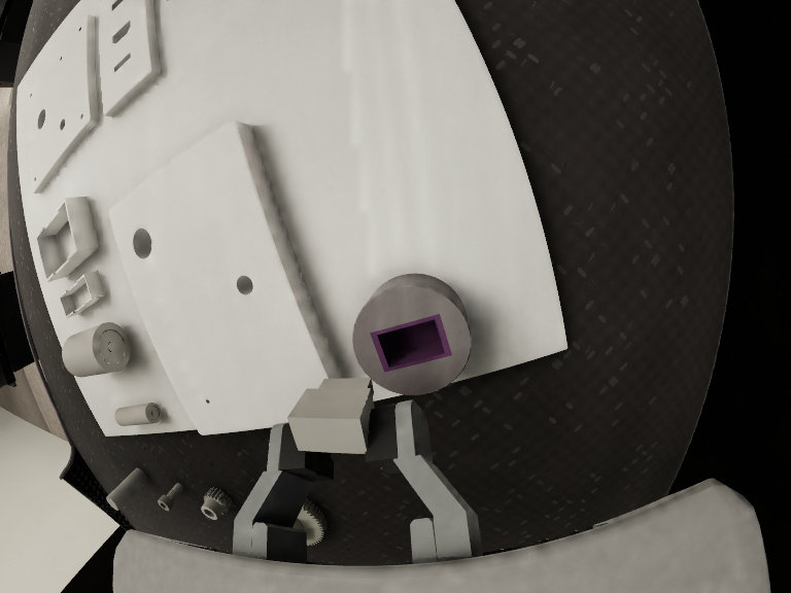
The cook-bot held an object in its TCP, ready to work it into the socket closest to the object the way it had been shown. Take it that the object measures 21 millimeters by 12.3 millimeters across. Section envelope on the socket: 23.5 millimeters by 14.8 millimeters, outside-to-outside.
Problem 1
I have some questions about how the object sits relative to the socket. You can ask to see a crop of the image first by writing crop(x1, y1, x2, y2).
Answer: crop(270, 250, 490, 470)
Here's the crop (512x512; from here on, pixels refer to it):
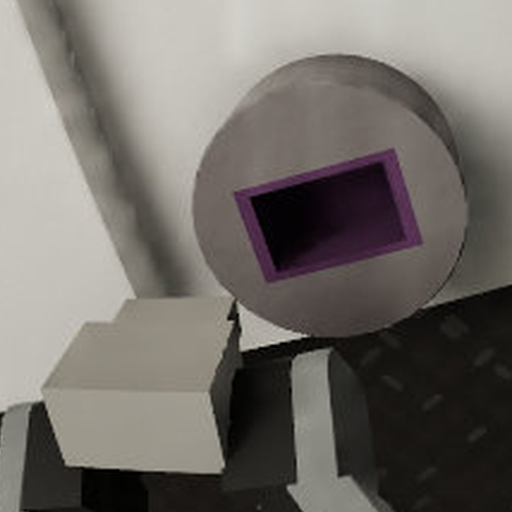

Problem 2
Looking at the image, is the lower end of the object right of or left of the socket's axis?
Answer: Left

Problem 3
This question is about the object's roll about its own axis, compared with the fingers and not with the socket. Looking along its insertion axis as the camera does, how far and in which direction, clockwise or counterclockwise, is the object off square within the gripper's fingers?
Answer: It's 12° clockwise off square in the fingers.

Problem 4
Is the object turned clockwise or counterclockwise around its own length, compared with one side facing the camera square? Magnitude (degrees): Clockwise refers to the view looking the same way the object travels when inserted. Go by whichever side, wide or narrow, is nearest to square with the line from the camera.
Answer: Counterclockwise, 31°

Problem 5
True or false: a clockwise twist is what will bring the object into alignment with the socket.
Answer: False

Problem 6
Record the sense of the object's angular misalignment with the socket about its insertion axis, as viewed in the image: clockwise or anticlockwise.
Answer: clockwise

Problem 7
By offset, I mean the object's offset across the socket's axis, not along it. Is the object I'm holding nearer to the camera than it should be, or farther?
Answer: It's farther than it should be.

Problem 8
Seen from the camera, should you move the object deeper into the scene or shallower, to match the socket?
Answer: Shallower

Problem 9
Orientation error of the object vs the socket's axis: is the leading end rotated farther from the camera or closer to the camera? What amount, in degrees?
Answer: Closer, 1°
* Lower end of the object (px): x=184, y=322
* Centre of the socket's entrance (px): x=328, y=218
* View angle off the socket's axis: 23°
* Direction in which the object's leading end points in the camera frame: [0.13, -0.28, 0.95]
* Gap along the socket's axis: 26.8 mm
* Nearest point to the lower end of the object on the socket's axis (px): x=311, y=293
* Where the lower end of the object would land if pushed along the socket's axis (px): x=222, y=246
